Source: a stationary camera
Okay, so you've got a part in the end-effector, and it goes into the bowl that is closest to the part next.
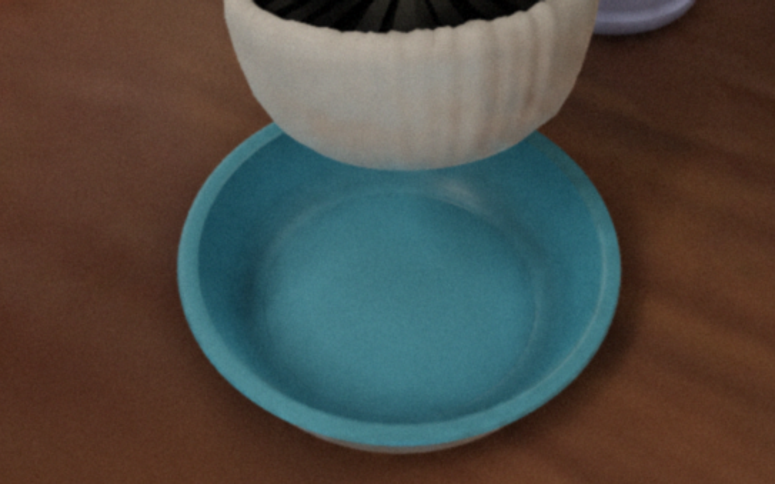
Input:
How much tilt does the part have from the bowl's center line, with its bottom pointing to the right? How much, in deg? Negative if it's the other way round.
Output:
5
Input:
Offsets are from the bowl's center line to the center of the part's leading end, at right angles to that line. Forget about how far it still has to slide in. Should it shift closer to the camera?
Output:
Yes
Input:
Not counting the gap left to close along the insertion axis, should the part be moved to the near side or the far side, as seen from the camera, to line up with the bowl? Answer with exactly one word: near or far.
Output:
near
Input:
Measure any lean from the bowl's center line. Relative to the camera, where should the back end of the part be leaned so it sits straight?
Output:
Toward the camera
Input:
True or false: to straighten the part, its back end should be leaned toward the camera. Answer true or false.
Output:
true
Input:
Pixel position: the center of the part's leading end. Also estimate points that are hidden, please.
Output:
[417, 111]
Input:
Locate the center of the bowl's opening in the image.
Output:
[400, 240]
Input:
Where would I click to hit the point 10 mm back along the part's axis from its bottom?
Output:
[413, 38]
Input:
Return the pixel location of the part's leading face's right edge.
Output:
[548, 105]
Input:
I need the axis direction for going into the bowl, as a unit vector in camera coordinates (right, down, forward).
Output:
[-0.03, 0.52, 0.85]
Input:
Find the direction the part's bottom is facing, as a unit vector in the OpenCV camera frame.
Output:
[0.05, 0.74, 0.68]
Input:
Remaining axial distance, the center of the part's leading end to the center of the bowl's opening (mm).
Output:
26.2 mm
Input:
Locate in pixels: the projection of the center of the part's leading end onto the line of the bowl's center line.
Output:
[402, 118]
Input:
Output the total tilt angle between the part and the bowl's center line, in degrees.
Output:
16
